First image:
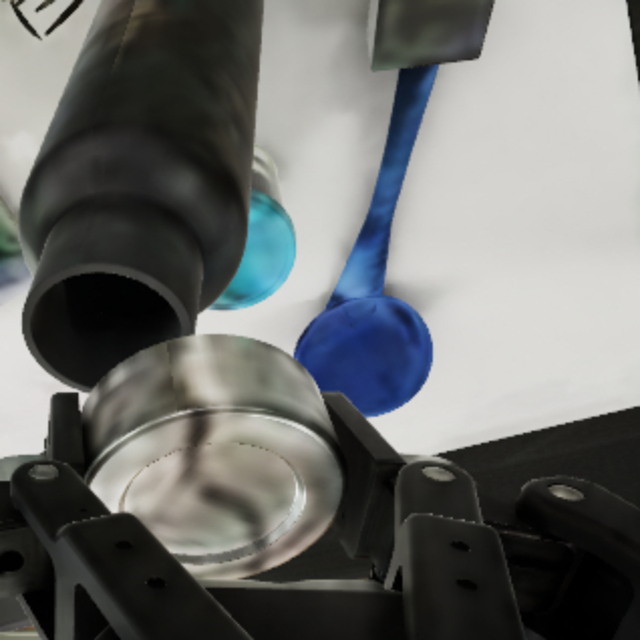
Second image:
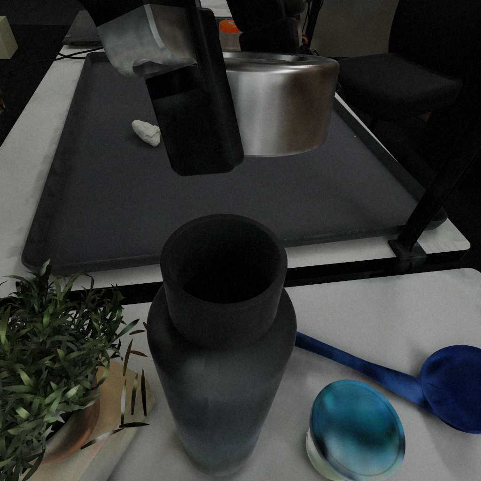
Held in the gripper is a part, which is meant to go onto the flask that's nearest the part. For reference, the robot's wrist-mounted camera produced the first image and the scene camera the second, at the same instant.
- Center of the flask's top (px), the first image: (105, 337)
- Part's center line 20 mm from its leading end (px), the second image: (249, 68)
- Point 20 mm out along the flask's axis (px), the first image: (93, 389)
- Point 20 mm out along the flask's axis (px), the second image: (225, 216)
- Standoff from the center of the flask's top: 36.6 mm
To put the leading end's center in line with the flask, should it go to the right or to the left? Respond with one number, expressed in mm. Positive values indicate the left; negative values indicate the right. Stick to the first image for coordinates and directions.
+26.5
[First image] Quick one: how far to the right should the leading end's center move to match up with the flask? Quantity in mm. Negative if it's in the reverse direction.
-26.5
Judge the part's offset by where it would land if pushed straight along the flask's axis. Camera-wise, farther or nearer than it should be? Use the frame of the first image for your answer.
Nearer
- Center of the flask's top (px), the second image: (224, 255)
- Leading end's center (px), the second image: (246, 131)
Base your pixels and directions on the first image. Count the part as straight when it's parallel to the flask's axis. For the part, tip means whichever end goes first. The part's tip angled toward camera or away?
away
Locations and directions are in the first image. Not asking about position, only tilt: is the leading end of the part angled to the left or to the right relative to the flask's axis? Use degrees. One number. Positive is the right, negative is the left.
-11
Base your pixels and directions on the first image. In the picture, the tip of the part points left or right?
left
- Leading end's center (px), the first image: (196, 433)
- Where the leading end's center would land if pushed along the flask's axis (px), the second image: (240, 209)
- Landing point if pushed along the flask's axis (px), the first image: (207, 329)
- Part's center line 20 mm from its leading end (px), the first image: (208, 497)
